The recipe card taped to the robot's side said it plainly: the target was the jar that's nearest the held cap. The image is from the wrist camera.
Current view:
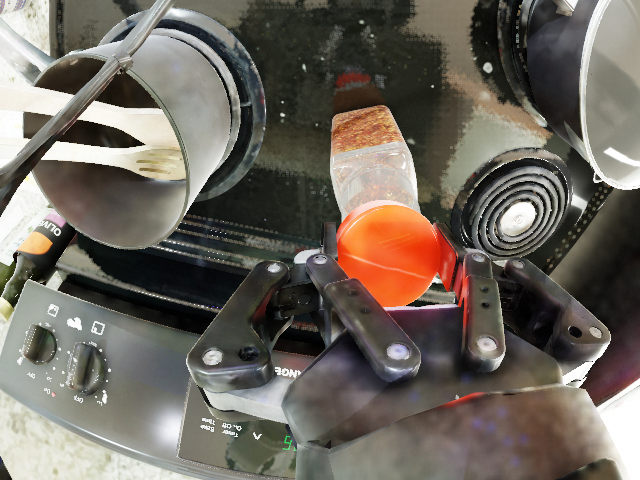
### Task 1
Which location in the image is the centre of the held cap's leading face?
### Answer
(382, 248)

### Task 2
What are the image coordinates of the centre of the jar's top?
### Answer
(381, 219)

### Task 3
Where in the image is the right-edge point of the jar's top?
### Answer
(421, 213)

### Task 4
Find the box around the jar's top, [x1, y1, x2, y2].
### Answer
[341, 185, 420, 249]

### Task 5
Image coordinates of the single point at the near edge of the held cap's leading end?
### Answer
(371, 201)

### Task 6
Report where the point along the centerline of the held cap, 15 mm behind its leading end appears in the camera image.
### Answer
(387, 256)

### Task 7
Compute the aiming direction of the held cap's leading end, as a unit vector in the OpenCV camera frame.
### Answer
[0.03, -0.25, 0.97]

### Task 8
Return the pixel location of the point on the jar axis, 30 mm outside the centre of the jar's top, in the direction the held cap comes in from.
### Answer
(387, 252)

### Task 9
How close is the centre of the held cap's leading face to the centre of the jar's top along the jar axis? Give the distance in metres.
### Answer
0.0260 m

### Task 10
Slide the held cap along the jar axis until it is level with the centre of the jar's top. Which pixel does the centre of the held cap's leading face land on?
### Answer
(378, 220)

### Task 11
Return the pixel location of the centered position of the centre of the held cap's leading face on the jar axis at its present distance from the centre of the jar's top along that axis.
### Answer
(386, 248)

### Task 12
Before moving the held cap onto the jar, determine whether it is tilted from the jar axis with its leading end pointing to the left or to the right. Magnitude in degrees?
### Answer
7° left

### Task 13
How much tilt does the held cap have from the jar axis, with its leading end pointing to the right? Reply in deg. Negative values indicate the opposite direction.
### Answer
-7

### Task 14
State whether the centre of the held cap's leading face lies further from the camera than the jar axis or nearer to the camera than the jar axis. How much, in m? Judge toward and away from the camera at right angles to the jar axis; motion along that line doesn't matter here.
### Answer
0.0002 m further

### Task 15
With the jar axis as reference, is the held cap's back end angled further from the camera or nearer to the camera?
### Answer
Nearer

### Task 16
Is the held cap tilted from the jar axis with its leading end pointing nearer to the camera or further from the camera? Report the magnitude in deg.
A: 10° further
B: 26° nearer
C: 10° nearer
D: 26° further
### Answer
D
